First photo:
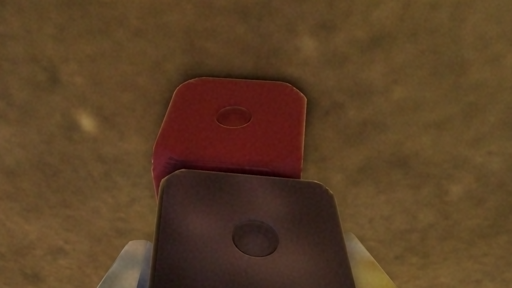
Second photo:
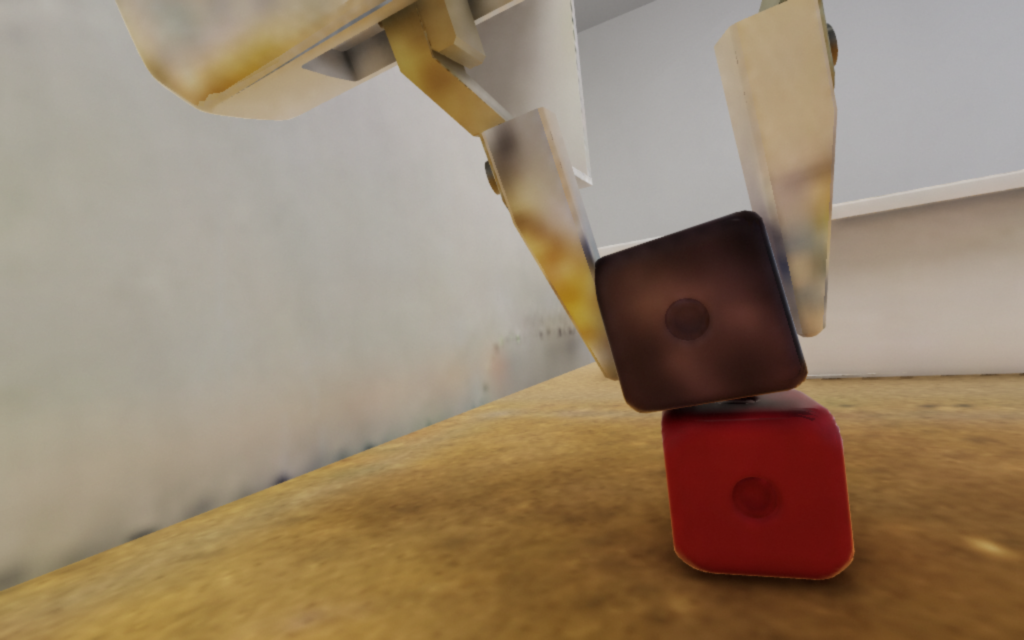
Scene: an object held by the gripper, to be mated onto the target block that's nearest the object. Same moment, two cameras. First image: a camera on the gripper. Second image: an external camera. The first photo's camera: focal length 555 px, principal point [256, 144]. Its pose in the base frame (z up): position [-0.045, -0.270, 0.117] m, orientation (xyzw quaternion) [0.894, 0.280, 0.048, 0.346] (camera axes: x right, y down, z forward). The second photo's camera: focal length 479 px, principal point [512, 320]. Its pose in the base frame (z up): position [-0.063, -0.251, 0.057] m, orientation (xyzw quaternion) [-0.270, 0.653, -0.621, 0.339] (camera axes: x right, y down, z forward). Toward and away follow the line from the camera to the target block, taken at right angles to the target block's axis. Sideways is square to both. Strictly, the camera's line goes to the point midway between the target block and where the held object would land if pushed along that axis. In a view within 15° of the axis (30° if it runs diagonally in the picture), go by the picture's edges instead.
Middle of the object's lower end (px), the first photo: [237, 226]
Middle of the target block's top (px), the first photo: [225, 216]
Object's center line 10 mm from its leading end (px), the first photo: [239, 263]
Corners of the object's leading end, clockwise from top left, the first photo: [164, 162], [332, 177], [296, 278], [154, 269]
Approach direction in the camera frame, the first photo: [0.11, -0.65, 0.76]
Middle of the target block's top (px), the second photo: [735, 399]
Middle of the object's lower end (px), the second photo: [719, 387]
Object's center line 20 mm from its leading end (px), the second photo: [695, 304]
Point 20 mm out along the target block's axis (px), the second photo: [726, 313]
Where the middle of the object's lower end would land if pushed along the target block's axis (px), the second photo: [720, 400]
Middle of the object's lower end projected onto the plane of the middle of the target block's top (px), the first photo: [239, 216]

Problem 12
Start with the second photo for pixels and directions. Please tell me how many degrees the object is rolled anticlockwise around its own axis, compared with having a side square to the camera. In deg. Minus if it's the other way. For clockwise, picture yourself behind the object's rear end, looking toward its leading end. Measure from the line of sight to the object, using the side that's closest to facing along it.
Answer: -7.5

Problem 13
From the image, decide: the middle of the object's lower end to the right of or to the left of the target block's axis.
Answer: Left

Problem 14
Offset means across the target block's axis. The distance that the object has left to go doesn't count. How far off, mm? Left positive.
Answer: 3 mm

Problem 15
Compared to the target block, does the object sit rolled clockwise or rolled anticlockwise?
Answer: Clockwise

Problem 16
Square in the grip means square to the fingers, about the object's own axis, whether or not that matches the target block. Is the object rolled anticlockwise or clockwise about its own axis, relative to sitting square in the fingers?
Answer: Clockwise

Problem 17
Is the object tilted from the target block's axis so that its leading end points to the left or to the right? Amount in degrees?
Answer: 9.2 degrees right

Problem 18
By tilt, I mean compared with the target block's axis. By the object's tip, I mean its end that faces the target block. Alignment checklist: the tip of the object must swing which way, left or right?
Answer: left
